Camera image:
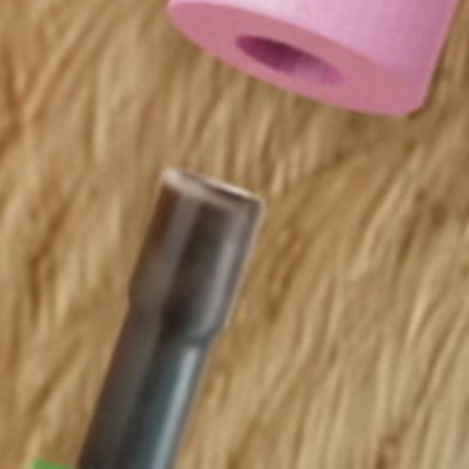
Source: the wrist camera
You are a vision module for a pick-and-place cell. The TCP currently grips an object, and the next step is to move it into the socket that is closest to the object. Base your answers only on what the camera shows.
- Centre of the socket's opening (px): [289, 61]
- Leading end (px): [217, 183]
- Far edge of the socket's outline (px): [283, 73]
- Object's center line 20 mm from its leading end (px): [170, 326]
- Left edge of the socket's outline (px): [233, 39]
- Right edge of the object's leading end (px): [268, 201]
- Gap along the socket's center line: 17.7 mm
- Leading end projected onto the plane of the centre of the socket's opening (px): [263, 66]

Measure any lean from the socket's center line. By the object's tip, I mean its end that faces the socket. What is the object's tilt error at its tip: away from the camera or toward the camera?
The tip is off by 10° toward the camera.

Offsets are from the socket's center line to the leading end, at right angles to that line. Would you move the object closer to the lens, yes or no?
Yes

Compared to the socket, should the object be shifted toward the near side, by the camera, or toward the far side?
Toward the near side, 8.1 mm.

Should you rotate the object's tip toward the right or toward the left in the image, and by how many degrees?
Toward the right, 3°

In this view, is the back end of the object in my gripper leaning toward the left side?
No
